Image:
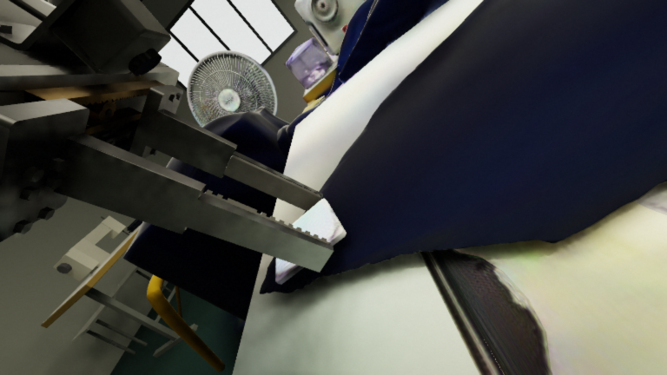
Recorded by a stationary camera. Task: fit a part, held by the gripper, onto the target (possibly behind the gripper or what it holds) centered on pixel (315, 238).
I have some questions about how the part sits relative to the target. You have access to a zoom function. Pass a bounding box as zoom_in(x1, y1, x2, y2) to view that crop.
zoom_in(230, 100, 460, 330)
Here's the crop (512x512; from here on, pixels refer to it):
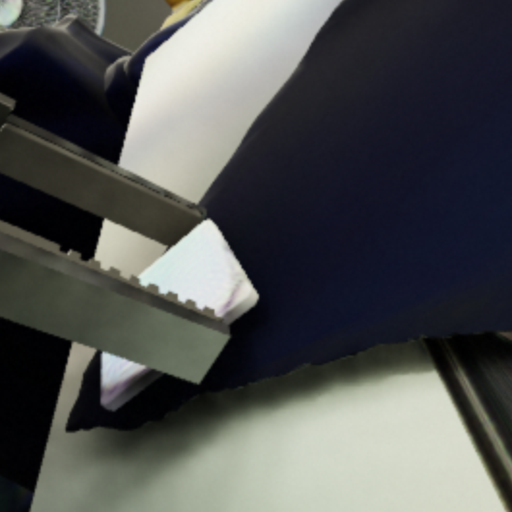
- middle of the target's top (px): (189, 307)
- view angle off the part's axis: 63°
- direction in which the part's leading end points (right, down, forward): [0.64, 0.66, 0.39]
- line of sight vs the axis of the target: 62°
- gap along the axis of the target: 3 mm
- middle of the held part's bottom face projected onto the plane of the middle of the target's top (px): (182, 314)
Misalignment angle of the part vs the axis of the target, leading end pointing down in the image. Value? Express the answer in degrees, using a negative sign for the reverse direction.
0
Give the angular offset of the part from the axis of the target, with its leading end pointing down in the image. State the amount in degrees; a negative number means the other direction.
0
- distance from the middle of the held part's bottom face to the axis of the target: 2 mm
